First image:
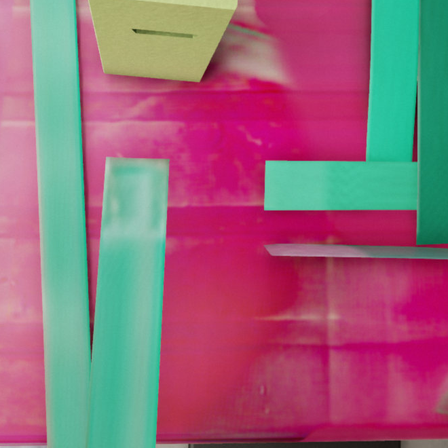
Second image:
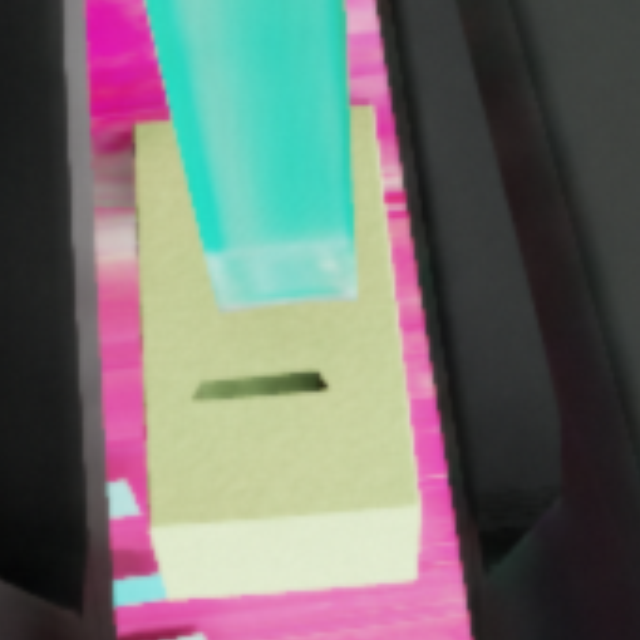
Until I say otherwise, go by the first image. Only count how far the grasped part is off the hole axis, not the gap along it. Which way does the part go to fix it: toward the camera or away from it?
Away from the camera, 6.2 mm.
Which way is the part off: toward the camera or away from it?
Toward the camera, 6.2 mm.
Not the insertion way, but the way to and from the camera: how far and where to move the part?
6.2 mm farther from the camera
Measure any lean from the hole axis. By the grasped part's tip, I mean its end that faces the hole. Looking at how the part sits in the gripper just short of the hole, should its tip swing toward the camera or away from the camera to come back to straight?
Its tip should swing 9° toward the camera.
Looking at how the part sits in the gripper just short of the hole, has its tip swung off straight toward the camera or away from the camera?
Its tip has swung 9° away from the camera.
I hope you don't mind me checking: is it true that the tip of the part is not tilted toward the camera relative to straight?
Yes
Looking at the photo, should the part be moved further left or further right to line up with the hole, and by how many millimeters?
Further right, 4.3 mm
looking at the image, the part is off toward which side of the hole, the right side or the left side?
the left side
